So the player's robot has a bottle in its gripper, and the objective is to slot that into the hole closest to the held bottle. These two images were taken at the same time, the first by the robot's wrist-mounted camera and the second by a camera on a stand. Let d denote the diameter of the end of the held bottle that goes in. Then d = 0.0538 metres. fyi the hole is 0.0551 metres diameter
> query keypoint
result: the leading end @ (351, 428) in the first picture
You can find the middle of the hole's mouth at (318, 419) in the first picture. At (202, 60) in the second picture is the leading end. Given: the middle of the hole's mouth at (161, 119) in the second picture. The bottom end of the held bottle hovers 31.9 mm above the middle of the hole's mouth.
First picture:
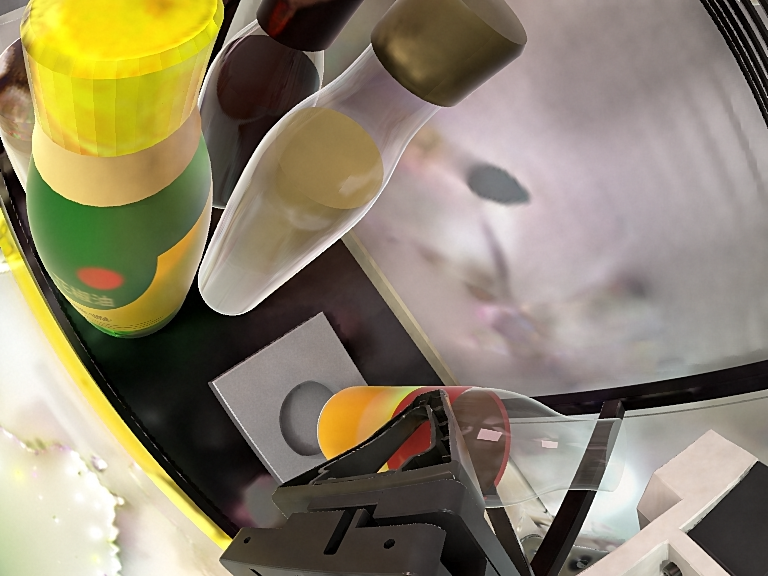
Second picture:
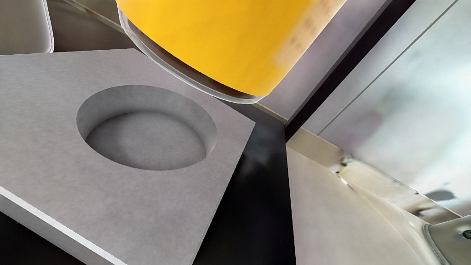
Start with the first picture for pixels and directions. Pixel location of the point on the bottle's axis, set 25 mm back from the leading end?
(376, 433)
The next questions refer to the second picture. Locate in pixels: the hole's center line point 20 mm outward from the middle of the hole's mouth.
(169, 80)
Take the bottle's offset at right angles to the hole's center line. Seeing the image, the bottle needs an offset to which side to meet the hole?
The left
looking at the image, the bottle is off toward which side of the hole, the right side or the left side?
the right side
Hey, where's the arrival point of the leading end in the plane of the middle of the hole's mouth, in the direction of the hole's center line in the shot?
(182, 124)
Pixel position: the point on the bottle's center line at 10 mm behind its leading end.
(215, 33)
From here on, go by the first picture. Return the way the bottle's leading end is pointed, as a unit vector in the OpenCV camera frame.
[-0.63, 0.18, 0.75]
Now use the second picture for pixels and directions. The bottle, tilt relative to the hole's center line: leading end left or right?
Left
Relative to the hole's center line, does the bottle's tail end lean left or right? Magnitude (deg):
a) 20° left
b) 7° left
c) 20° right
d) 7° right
d
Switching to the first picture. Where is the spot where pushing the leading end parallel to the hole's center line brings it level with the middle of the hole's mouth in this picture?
(329, 425)
